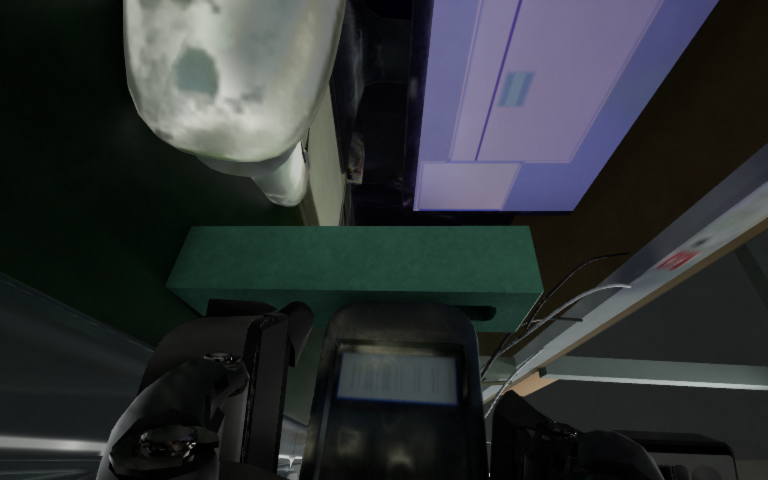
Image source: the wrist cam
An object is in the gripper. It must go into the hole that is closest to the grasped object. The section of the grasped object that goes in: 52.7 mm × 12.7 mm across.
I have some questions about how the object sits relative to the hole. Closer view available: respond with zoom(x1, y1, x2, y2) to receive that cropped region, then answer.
zoom(180, 80, 580, 480)
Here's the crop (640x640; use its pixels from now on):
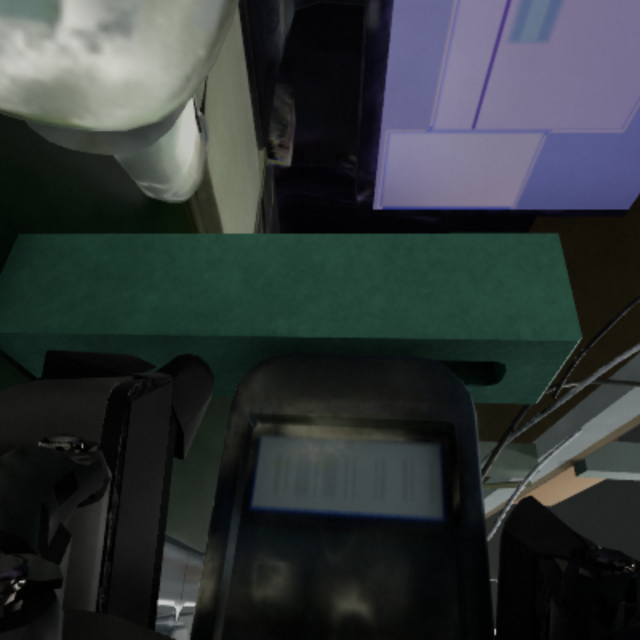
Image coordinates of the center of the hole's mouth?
[388, 372]
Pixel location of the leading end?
[353, 359]
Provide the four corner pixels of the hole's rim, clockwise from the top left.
[272, 357], [510, 361], [498, 387], [280, 382]
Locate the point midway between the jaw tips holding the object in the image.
[341, 523]
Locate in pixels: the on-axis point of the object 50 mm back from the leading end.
[341, 612]
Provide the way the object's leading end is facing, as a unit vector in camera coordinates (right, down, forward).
[0.07, -0.81, 0.58]
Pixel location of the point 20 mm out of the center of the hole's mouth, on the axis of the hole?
[389, 455]
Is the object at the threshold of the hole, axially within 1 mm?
Yes
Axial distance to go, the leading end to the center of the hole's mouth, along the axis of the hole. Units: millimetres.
0.8 mm
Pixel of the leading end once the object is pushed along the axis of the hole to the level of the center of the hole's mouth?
[353, 356]
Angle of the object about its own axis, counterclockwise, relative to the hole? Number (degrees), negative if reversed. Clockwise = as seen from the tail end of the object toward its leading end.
+1
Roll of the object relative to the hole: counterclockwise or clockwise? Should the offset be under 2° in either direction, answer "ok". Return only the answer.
ok
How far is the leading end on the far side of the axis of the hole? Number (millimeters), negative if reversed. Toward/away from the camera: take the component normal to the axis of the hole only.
-9.2
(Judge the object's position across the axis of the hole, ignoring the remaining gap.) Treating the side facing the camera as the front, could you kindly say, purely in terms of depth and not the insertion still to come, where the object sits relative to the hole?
In front of it
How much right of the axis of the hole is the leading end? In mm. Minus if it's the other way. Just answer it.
-8.3
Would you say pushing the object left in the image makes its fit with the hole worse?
Yes
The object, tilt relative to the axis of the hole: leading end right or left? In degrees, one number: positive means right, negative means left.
+1
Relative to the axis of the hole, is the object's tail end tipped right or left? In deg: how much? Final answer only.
Left, 1°
